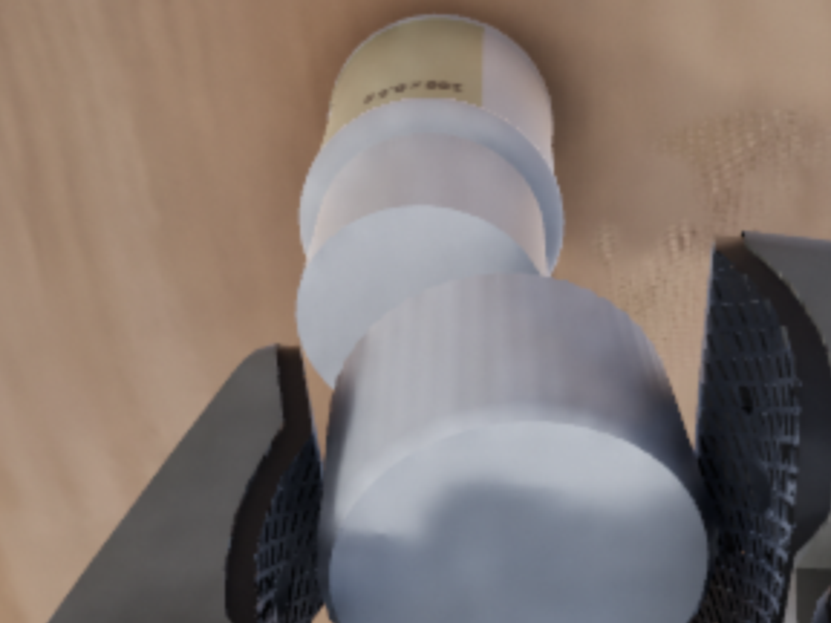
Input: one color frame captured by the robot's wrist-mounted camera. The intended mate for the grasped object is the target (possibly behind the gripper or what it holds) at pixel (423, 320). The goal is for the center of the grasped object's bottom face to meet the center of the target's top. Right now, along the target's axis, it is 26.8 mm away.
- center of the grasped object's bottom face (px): (501, 424)
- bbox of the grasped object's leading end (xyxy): [328, 272, 672, 555]
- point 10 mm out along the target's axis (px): (419, 363)
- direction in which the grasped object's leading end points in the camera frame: [-0.08, -0.51, 0.85]
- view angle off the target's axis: 31.1 degrees
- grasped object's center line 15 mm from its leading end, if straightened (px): (503, 515)
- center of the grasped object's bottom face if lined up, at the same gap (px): (412, 448)
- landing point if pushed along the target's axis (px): (500, 298)
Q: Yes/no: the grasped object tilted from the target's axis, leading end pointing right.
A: no
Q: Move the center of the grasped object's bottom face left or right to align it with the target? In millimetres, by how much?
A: 9.5 mm left
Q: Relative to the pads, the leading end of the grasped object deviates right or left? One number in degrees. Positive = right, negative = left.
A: -2.5
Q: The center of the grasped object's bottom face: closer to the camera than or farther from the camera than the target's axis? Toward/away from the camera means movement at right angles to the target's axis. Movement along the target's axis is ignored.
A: closer
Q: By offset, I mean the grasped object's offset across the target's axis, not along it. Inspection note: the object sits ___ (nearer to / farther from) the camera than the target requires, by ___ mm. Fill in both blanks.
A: Nearer to, 3.6 mm
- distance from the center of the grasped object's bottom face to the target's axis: 10.1 mm
